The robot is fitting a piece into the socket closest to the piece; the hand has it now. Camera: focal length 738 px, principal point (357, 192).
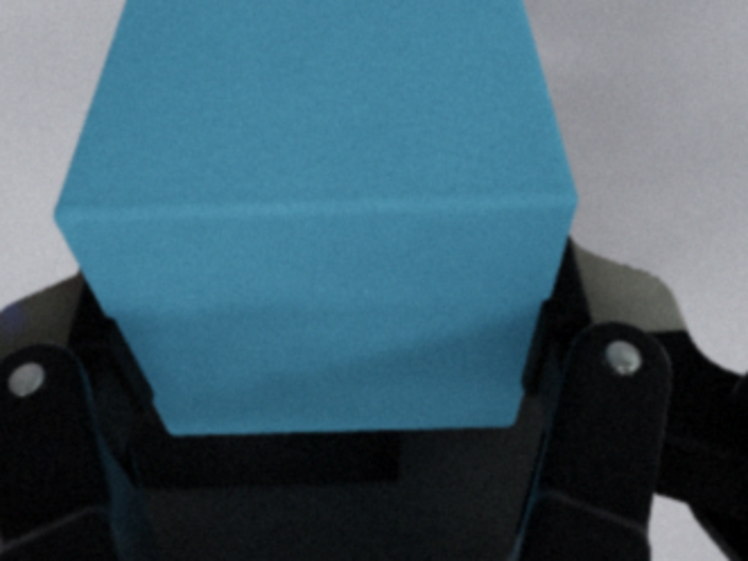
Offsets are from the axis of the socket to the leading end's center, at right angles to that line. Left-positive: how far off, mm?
-20.5 mm
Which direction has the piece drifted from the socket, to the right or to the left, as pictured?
It has drifted to the right.
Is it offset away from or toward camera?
Toward
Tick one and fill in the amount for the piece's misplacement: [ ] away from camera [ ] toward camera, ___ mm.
Toward camera, 5.0 mm
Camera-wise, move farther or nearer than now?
Farther
